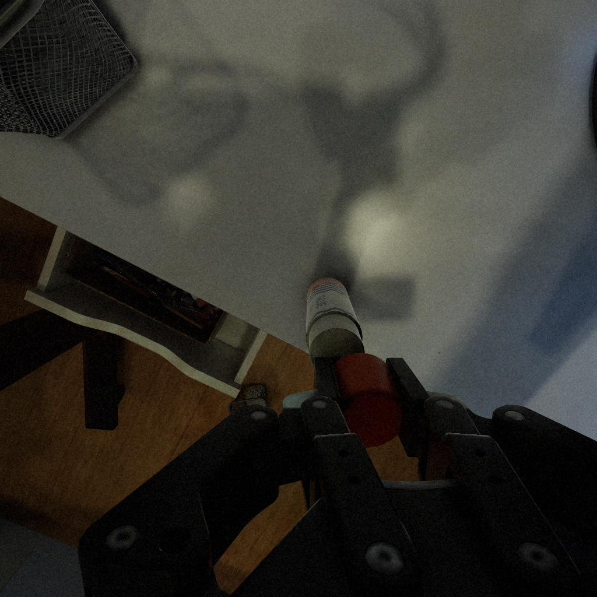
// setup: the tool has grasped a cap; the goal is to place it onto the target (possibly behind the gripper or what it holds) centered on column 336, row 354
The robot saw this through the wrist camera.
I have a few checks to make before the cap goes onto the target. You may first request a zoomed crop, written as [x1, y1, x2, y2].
[270, 290, 440, 460]
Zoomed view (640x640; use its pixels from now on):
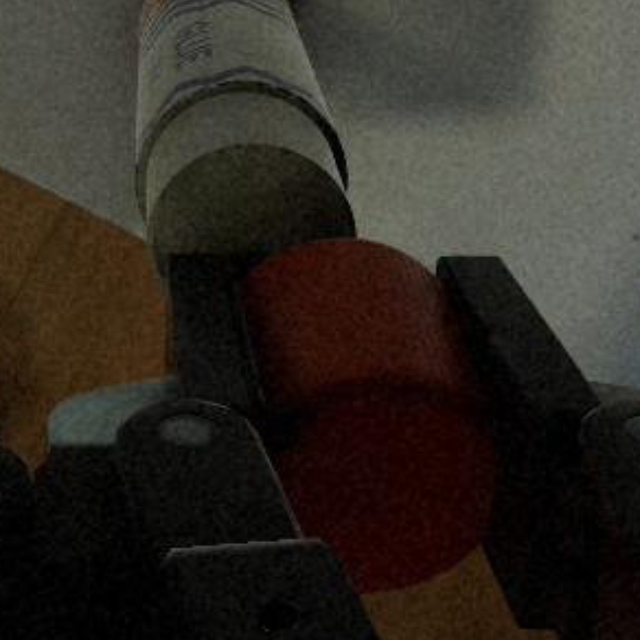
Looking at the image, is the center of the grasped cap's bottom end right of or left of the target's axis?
Right
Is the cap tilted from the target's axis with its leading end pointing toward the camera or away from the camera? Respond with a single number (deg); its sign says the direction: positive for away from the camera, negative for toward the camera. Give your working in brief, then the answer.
If it were straight, the cap would be seen about 27° from end-on
It's seen about 37° from end-on
Its tail end leans 37 - 27 = 10° away from the camera, so its leading end points toward the camera
So: -10
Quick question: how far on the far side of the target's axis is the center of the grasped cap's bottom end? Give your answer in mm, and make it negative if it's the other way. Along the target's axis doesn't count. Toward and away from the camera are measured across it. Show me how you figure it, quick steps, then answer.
Leading end at (333,341), target at (251,242)
Gap along the axis ≈ 4.6 mm
Pushed straight on, it lands at (328,323)
Its miss has a component of 93.8 px away from the camera
Scale that way ≈ 8.21 px/mm
Offset = 93.8 / 8.21 = 11.4 mm
So: 11.4
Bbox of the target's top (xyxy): [146, 143, 357, 339]
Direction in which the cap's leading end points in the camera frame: [-0.02, -0.41, 0.91]
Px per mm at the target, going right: 8.9
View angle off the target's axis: 23°
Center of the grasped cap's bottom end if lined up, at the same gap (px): (254,259)
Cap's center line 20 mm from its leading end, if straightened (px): (357,434)
